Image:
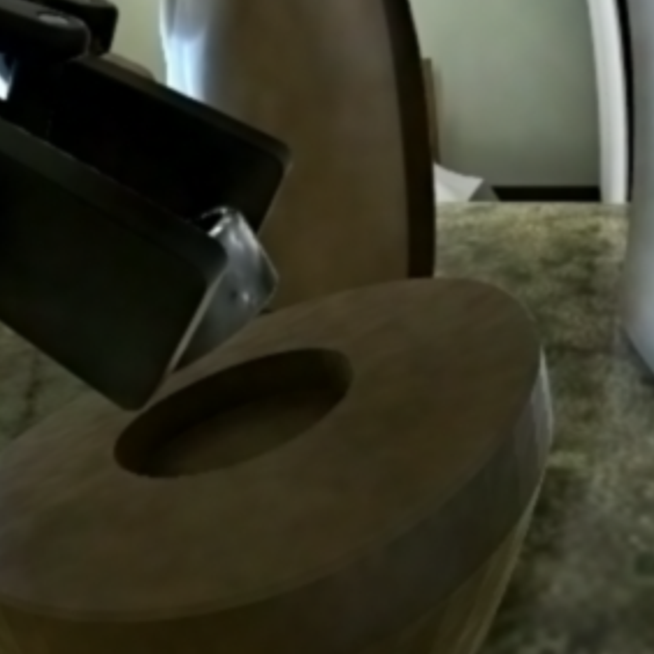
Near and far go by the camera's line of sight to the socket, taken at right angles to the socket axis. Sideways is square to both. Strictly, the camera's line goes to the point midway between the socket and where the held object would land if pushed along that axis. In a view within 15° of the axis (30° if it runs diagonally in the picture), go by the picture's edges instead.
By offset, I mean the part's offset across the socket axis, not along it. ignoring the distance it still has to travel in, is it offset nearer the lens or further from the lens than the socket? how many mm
further from the lens, 5.7 mm
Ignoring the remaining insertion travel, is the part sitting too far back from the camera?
Yes.
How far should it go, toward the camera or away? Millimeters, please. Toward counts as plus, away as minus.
+5.7 mm
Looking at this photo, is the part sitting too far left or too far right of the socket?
It's sitting too far left.
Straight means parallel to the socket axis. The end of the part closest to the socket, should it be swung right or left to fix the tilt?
It should be swung left.
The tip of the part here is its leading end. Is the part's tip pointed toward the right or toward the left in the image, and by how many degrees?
Toward the right, 10°
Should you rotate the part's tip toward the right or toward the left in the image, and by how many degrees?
Toward the left, 10°
